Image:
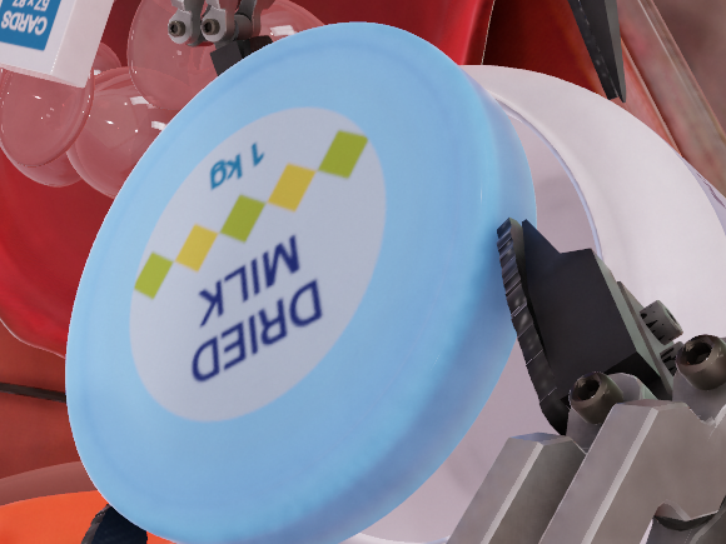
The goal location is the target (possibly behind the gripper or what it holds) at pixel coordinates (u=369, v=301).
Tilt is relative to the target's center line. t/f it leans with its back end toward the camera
false

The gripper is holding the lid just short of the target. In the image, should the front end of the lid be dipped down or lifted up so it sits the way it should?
up

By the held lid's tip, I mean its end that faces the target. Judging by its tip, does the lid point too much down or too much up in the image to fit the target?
down

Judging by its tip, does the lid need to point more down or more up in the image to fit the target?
up

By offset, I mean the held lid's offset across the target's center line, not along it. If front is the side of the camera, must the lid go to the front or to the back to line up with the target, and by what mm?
To the front, 9.0 mm.

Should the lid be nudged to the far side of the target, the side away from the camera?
No
